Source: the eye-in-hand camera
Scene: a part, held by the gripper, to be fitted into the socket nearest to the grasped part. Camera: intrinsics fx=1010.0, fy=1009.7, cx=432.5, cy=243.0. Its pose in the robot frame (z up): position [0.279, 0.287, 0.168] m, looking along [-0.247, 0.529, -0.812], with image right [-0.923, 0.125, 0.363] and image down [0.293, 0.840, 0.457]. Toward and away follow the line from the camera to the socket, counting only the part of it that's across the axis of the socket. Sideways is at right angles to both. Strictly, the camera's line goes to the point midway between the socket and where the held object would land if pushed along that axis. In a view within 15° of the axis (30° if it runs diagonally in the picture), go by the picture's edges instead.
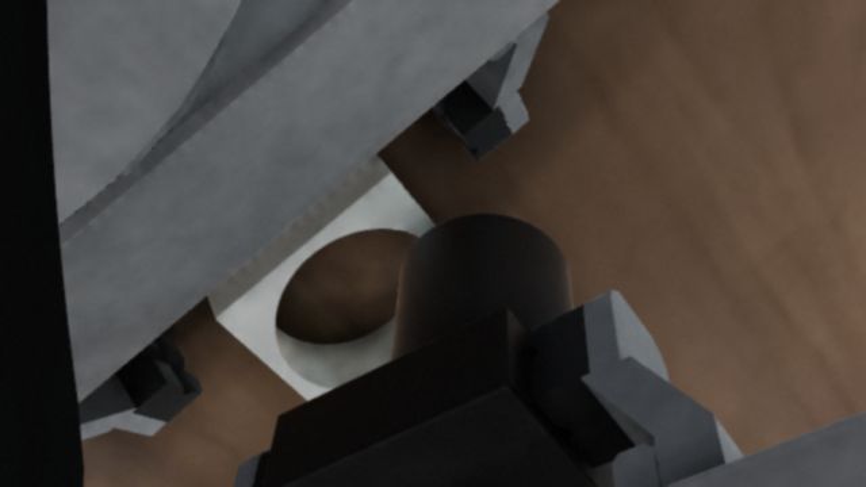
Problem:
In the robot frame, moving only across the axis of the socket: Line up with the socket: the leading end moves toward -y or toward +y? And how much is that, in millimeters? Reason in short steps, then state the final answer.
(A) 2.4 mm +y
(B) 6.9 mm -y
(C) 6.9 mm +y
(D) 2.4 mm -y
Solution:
Move to the right ≈ -24.4 mm, along [-0.93, -0.36, 0.00]
Move away from the viewer ≈ -2.0 mm, along [-0.36, 0.93, 0.00]
y: -24.4 × -0.36 + -2.0 × 0.93 = 6.9 mm
Answer: C

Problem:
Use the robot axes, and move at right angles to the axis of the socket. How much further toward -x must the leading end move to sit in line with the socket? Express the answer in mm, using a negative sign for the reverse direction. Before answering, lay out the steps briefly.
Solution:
Move to the right ≈ -24.4 mm, along [-0.93, -0.36, 0.00]
Move away from the viewer ≈ -2.0 mm, along [-0.36, 0.93, 0.00]
x: -24.4 × -0.93 + -2.0 × -0.36 = 23.4 mm
Answer: -23.4

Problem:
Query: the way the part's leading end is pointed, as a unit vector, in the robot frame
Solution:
[-0.41, -0.07, -0.91]

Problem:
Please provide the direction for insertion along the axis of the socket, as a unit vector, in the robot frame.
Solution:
[0.00, 0.00, -1.00]

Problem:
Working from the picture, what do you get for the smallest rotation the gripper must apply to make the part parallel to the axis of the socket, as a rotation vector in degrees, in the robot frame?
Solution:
[4, -24, 0]

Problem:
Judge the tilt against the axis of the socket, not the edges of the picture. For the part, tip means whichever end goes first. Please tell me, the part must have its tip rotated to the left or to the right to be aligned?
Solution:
To the left.
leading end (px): (484, 282)
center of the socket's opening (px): (367, 312)
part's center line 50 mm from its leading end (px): (483, 463)
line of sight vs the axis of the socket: 37°
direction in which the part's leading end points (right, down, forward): [0.04, -0.59, 0.80]
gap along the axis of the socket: 12.6 mm
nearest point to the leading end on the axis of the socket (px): (386, 343)
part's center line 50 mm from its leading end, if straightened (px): (602, 424)
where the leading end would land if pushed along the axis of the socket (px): (461, 254)
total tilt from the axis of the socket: 25°
